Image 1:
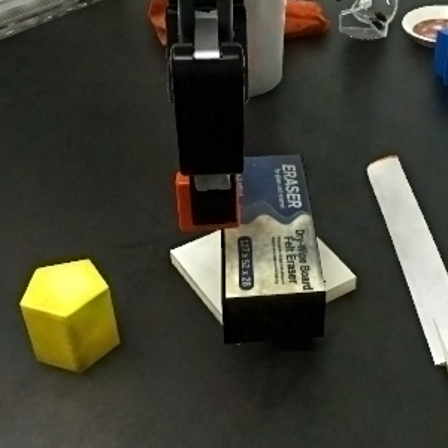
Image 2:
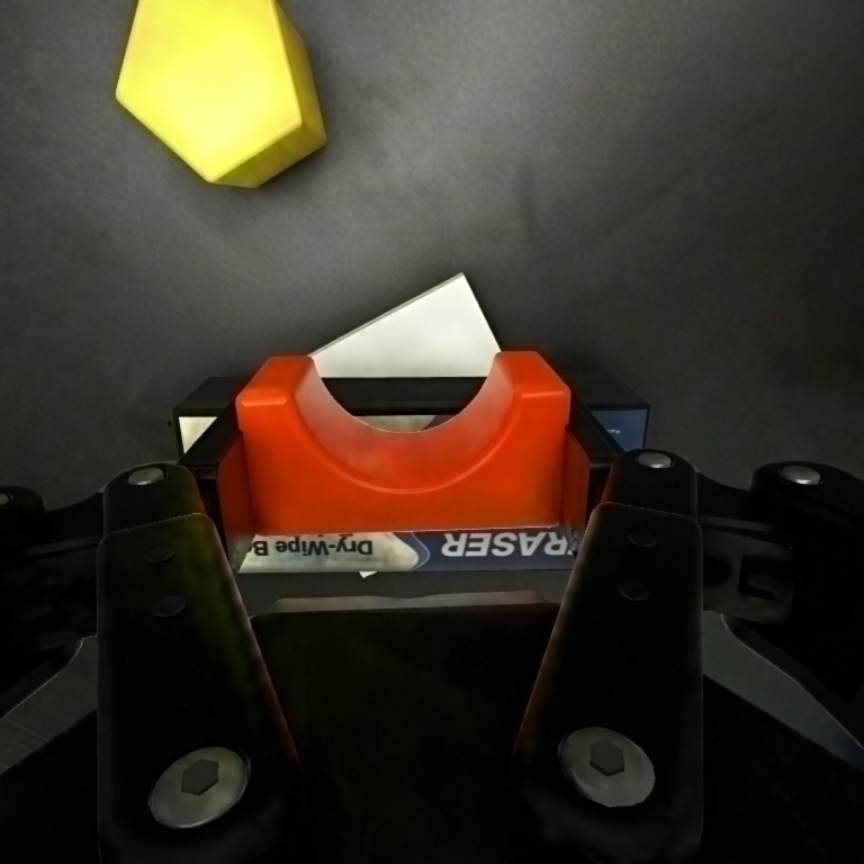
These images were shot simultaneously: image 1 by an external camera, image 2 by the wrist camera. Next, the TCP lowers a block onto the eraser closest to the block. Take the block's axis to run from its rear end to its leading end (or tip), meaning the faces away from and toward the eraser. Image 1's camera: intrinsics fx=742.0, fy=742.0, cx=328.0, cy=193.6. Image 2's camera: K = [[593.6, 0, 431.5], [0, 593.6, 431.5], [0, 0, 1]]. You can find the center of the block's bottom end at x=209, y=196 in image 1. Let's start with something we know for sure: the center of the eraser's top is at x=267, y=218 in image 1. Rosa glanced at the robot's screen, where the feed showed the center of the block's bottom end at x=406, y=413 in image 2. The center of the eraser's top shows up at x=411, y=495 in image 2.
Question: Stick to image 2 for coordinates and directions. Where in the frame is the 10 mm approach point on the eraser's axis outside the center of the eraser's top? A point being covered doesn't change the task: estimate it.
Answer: x=411, y=512
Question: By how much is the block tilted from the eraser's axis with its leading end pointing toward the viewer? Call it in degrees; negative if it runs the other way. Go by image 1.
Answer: 1
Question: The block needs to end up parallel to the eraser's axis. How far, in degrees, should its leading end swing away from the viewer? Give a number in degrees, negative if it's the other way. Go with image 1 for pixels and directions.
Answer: 1
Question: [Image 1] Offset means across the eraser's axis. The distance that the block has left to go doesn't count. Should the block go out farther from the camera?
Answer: Yes
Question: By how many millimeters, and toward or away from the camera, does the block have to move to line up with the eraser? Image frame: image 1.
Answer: 0.7 mm away from the camera.
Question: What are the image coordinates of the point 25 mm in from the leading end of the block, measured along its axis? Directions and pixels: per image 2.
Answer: x=406, y=457
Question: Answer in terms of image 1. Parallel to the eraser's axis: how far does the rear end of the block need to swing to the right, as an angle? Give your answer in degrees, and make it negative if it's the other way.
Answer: -1
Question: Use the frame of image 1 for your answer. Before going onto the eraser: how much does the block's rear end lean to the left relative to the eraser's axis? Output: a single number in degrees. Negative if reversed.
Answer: -1
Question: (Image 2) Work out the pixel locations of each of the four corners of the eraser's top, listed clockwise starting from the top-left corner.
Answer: x=165, y=409, x=650, y=406, x=627, y=570, x=192, y=576
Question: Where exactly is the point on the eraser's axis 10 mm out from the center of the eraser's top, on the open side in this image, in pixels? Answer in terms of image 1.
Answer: x=266, y=204
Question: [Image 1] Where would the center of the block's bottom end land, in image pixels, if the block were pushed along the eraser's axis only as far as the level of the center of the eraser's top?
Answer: x=212, y=222
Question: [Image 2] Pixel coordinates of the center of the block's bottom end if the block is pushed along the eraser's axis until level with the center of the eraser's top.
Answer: x=407, y=391
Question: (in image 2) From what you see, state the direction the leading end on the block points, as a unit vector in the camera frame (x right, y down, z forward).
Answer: [-0.05, -0.36, 0.93]
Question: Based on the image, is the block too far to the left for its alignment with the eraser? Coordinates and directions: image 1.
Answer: Yes
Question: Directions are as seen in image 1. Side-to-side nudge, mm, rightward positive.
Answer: 30.0 mm
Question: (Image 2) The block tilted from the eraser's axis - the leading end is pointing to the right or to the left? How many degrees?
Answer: Left, 1 deg
